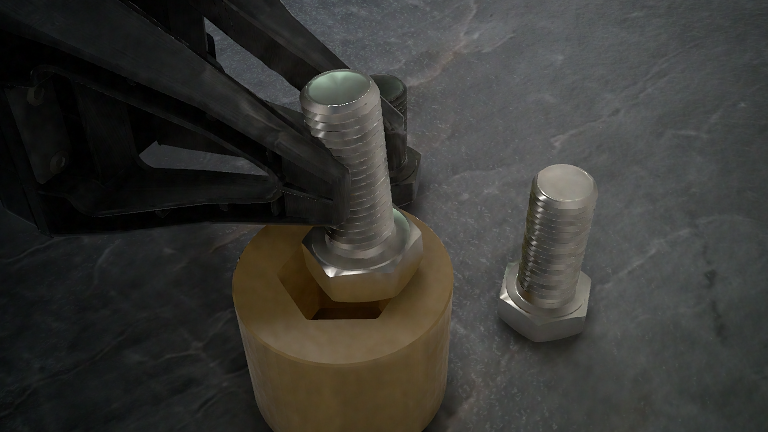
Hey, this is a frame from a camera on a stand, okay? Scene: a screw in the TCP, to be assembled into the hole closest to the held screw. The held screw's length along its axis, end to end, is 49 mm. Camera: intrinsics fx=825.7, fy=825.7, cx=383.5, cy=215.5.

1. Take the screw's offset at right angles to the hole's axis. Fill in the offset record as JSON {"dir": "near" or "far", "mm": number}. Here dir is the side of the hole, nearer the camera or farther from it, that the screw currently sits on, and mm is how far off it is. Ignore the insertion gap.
{"dir": "far", "mm": 0.9}

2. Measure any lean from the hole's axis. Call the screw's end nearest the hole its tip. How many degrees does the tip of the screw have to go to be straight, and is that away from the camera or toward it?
3.9°, away from the camera

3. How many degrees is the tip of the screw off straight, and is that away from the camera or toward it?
3.9°, toward the camera

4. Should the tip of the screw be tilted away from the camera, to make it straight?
Yes

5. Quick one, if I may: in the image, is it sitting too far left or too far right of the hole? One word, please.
right

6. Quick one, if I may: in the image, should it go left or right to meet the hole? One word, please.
left

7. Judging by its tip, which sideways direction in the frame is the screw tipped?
Right

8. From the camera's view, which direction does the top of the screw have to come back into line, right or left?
Right

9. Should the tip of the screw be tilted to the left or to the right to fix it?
The tip should be tilted to the left.
